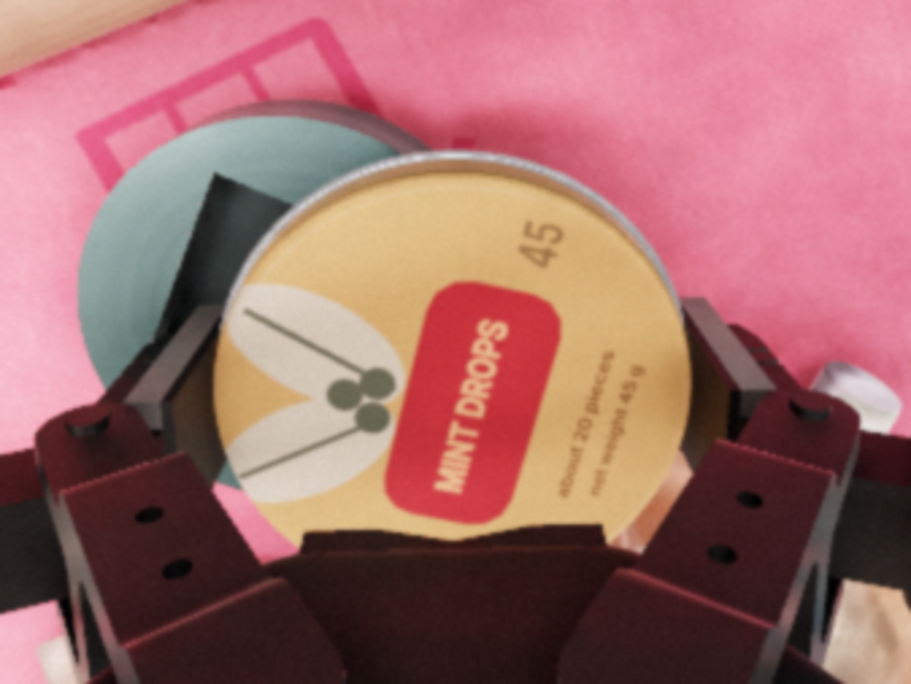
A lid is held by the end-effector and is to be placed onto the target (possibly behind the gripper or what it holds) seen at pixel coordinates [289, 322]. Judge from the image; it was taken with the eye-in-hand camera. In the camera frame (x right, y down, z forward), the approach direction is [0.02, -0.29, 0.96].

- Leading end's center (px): (454, 374)
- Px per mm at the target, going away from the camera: 5.1

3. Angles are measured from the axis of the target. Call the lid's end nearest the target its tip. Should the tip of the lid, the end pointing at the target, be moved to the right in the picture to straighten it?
Yes

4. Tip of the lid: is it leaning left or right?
Left.

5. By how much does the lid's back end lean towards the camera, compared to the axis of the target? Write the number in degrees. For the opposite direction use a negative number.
2.1

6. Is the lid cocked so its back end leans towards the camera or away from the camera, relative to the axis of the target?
Towards
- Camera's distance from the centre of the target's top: 15.0 cm

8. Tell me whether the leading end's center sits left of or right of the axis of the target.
Right
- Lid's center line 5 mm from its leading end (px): (454, 390)
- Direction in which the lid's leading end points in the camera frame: [-0.04, -0.27, 0.96]
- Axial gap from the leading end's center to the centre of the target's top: 7.0 mm
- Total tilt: 3.4 degrees
